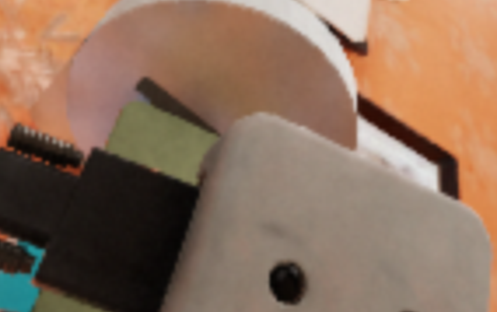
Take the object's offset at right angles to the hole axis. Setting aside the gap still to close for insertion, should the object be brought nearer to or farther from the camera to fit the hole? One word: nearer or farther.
farther
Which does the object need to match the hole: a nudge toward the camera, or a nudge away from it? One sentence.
It needs a nudge away from the camera.
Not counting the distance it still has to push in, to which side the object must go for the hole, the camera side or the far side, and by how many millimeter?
To the far side, 3.9 mm.
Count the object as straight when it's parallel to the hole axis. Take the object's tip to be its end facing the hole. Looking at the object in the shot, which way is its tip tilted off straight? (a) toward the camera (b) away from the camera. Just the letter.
a
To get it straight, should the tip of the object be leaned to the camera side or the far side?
Lean it 11° to the far side.
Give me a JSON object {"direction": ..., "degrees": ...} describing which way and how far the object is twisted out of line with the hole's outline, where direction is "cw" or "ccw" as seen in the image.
{"direction": "ccw", "degrees": 15}
